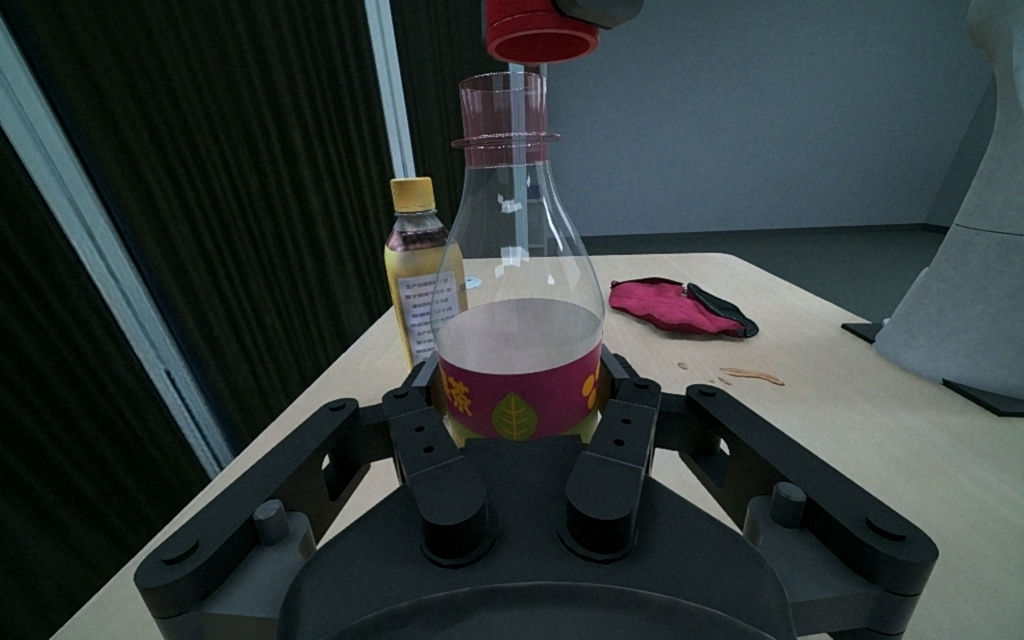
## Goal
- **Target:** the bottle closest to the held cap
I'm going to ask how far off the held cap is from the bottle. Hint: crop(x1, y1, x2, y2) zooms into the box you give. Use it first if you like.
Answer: crop(380, 0, 640, 260)
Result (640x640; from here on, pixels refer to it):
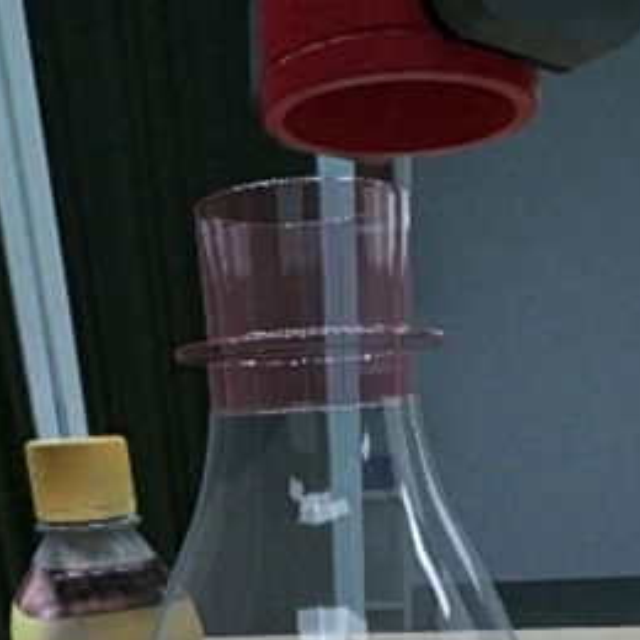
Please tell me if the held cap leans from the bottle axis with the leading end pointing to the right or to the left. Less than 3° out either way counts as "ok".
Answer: ok
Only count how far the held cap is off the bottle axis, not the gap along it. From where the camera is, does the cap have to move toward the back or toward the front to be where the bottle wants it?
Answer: back
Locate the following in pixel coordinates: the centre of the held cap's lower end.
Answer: x=398, y=121
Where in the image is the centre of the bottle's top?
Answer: x=302, y=202
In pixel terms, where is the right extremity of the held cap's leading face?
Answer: x=535, y=117
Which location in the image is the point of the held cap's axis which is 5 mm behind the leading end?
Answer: x=399, y=62
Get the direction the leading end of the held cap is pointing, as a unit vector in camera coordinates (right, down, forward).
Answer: [0.02, 0.91, 0.42]
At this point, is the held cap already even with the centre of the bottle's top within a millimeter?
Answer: no
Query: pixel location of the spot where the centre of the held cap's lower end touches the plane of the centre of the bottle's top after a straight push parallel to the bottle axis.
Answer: x=399, y=190
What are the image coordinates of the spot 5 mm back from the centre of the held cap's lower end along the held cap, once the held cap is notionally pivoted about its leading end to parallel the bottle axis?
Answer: x=398, y=62
